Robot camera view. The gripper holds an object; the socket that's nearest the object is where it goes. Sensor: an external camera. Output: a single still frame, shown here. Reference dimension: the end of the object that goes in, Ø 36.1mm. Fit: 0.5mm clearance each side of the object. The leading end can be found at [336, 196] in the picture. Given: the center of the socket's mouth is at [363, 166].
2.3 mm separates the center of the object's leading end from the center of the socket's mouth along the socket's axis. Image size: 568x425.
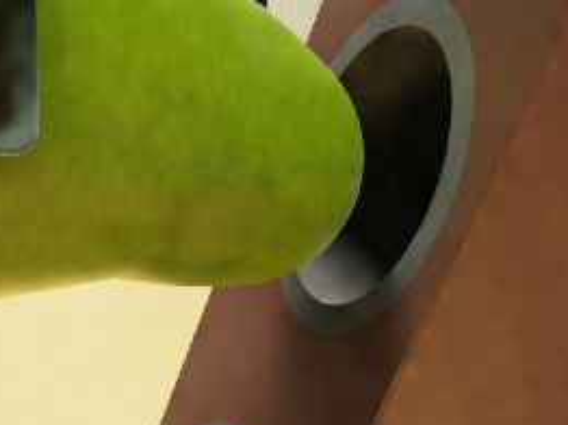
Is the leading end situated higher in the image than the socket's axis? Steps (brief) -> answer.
Leading end at [336, 196], socket at [363, 166]
Gap along the axis ≈ 2.3 mm
Pushed straight in, it lands at [351, 201]
Its miss has a component of 36.6 px toward the bottom of the picture
Scale that way ≈ 7.79 px/mm
Offset = 36.6 / 7.79 = 4.7 mm
=> no
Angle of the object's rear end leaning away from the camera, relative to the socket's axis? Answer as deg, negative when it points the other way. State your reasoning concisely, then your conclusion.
Leading end at [336, 196]
30 mm back along its center line: [130, 119]
If it were straight, that would be at [125, 131]
The difference has a component of 1.3 px nearer to the camera
At about 2.53 px/mm, that's 1.3 / 2.53 = 0.5 mm
Its rear end leans asin(0.5 / 30) = 1° that way, so its leading end points further from the camera
=> -1
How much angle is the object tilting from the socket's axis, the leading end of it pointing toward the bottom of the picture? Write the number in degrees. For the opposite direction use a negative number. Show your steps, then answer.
Leading end at [336, 196]
30 mm back along its center line: [130, 119]
If it were straight, that would be at [125, 131]
The difference has a component of 12.8 px toward the top of the picture
At about 8.55 px/mm, that's 12.8 / 8.55 = 1.5 mm
Its rear end leans asin(1.5 / 30) = 3° that way, so its leading end points toward the bottom of the picture
=> +3
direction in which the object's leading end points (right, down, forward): [0.86, 0.22, 0.46]
